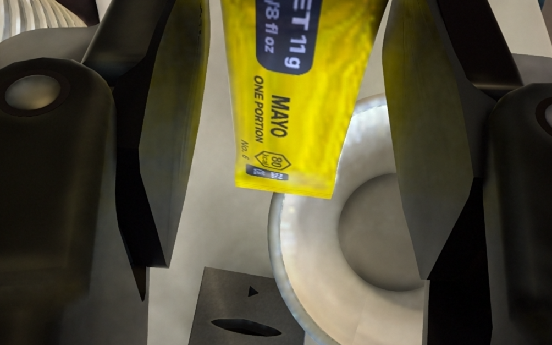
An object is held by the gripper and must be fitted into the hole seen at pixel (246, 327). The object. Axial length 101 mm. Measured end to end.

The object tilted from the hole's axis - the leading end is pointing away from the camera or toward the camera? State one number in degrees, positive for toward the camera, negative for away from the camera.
-6

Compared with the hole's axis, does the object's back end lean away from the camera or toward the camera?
Toward

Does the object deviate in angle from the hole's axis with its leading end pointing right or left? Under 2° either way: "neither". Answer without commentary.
Right

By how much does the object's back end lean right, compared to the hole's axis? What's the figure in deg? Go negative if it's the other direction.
-5

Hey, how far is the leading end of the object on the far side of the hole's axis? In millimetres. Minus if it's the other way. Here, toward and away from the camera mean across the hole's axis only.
+22

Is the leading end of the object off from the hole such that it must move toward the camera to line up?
Yes

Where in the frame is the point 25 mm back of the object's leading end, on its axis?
(286, 155)

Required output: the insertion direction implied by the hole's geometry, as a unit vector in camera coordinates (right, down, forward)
[-0.14, 0.48, 0.87]

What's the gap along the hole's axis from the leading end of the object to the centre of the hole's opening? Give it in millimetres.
Can't tell exactly from nearly end-on: probably 71 to 95 mm. A look from the side would settle it.

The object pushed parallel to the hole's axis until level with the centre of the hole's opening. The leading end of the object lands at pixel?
(255, 275)

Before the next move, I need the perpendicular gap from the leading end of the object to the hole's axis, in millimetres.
22
